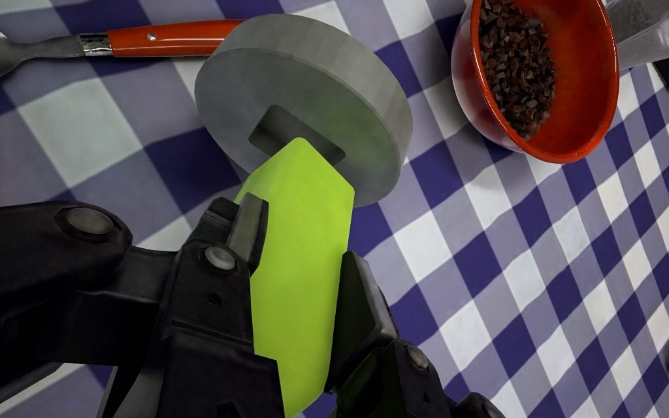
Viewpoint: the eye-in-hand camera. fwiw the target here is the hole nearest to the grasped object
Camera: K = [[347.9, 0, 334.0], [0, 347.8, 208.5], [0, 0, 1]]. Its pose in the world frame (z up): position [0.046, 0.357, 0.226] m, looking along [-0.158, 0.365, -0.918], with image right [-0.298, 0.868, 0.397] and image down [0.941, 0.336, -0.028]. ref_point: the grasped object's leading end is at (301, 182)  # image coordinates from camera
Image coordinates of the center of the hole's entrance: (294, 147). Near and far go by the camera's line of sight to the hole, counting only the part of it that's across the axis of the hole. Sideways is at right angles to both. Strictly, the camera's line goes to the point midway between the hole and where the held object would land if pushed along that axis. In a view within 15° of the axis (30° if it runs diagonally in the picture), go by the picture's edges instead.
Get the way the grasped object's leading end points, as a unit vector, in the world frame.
[-0.75, 0.18, -0.64]
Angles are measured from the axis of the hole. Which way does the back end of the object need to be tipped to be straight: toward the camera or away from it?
The back end needs to be tipped away from the camera.
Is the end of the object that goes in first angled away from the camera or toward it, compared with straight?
away
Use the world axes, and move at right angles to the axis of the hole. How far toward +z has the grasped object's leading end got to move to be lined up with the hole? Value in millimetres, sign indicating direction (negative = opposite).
-0.4
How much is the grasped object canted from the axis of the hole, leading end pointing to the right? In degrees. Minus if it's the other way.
-3.1
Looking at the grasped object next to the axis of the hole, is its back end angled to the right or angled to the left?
Right
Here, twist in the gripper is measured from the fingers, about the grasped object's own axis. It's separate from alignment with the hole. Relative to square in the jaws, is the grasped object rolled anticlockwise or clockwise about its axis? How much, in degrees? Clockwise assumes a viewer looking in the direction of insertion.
12.8° clockwise
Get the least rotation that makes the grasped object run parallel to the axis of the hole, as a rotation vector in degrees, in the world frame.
[4, 24, 2]
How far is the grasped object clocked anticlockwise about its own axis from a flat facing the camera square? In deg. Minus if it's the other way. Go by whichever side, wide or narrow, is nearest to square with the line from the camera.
-28.7
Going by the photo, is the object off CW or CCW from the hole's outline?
It's off 11.2° CW.
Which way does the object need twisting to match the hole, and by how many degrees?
Counterclockwise, 11.2°
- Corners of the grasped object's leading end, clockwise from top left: (248, 176), (301, 132), (357, 189), (302, 223)
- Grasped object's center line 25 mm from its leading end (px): (287, 222)
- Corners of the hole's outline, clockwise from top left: (273, 100), (349, 154), (310, 182), (246, 140)
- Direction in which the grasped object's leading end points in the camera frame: [0.13, -0.62, 0.77]
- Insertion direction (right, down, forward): [0.34, -0.82, 0.46]
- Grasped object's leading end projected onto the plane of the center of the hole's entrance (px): (313, 159)
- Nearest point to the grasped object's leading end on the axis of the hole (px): (282, 170)
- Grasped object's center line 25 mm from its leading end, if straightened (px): (276, 234)
